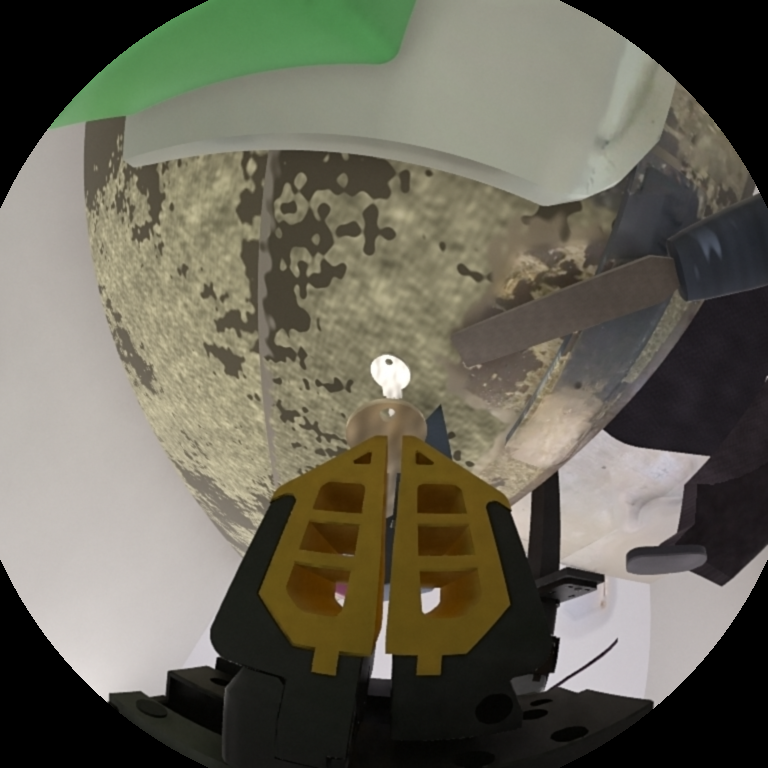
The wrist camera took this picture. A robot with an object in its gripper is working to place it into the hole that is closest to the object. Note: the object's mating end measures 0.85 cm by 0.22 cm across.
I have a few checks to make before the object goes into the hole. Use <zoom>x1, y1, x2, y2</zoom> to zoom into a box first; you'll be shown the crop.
<zoom>320, 460, 440, 580</zoom>
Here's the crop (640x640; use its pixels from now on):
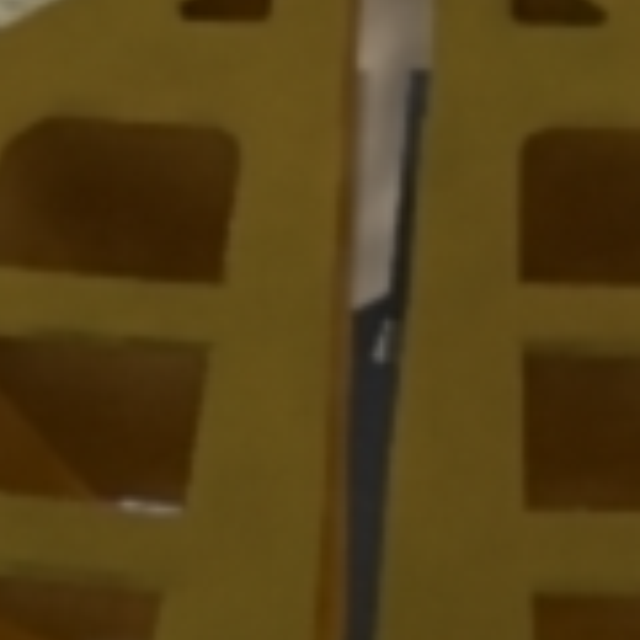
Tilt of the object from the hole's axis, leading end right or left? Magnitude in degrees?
Unclear from this view: probably between 9.0° left and 20.0° right. I'd look again from closer, or from another side.
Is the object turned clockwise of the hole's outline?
No.
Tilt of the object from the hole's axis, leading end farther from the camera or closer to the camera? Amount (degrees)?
Can't tell exactly from this view: probably between 28.0° closer and 1.0° farther. A closer look or another angle would help.
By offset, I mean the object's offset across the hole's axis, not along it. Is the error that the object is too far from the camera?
Yes
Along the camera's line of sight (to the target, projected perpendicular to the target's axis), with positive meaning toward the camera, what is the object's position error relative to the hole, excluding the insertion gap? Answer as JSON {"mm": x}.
{"mm": -3}
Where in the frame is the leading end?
(337, 302)
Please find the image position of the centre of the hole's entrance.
(442, 355)
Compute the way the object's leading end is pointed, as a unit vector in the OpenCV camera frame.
[-0.02, 0.84, 0.54]
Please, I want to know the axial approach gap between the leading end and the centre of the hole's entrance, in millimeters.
2
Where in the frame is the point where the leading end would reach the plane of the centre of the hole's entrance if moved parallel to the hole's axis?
(336, 313)
